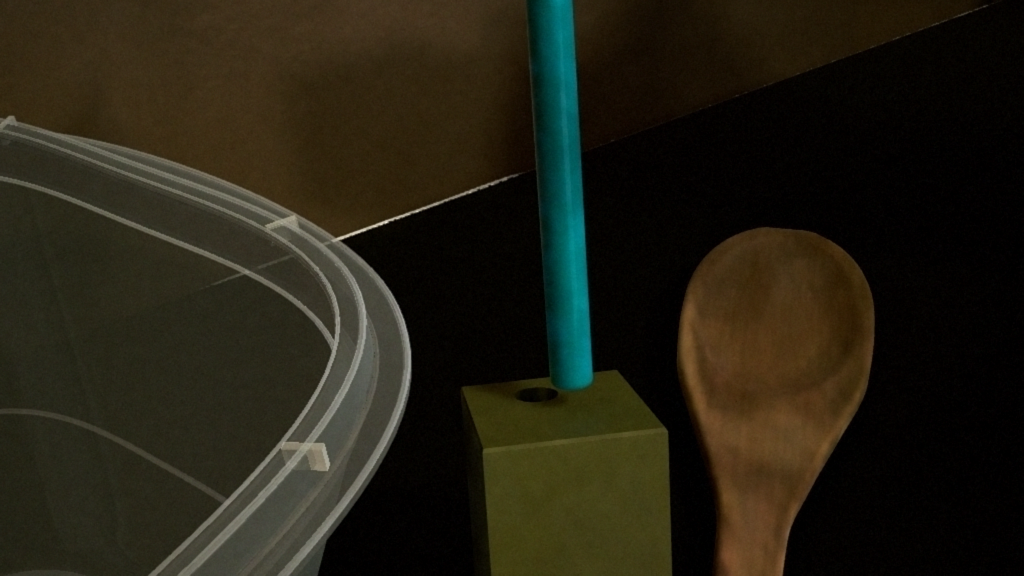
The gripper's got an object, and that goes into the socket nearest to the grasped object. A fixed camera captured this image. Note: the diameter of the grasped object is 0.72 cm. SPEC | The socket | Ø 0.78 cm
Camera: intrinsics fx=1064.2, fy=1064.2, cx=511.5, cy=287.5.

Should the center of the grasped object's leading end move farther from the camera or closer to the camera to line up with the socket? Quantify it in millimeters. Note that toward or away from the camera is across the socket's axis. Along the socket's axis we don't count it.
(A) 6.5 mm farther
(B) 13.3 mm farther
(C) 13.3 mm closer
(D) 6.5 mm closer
A

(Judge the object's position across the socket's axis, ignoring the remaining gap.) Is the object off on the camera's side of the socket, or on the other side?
the camera's side

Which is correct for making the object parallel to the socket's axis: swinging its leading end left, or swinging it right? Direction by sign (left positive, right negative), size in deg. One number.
1

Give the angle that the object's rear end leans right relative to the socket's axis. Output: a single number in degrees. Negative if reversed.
-1

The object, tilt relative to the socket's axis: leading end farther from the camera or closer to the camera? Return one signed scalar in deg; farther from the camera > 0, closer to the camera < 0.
1

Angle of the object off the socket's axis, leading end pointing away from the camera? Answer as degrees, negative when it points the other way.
1

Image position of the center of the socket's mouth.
(536, 394)

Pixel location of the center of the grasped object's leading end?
(571, 385)

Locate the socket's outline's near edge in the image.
(536, 402)

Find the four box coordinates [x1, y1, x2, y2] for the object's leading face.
[550, 377, 593, 392]

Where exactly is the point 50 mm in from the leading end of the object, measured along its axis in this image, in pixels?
(553, 86)

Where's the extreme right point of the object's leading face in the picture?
(593, 383)

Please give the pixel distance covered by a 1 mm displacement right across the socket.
5.7

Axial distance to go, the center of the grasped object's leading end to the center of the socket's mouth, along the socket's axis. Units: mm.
3.6 mm

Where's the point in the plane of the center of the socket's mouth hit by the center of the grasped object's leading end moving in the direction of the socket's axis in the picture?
(572, 405)

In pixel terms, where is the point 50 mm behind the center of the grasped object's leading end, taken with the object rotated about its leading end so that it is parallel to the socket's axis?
(556, 85)
